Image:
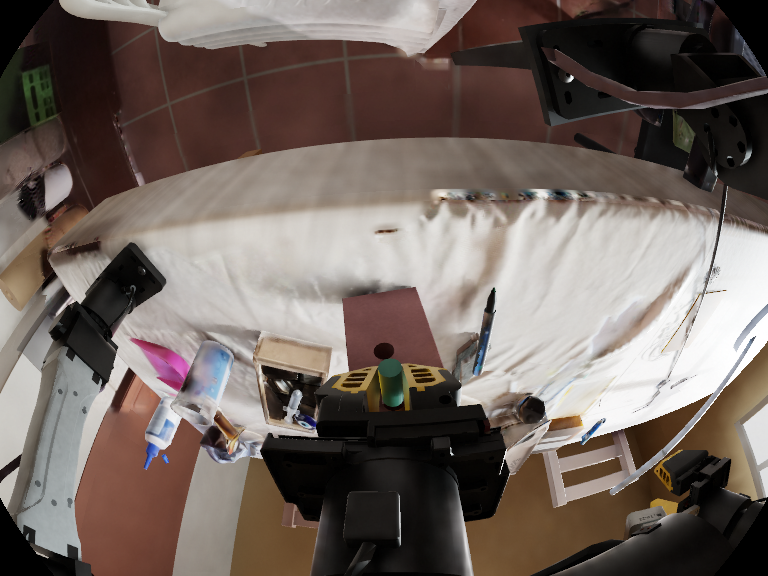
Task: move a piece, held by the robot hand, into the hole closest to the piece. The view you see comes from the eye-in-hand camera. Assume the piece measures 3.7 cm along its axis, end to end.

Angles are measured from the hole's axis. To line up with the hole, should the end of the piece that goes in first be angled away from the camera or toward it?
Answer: away
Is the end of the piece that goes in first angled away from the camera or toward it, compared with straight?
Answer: toward
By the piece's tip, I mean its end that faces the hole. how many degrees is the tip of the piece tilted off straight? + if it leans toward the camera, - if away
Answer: +4°
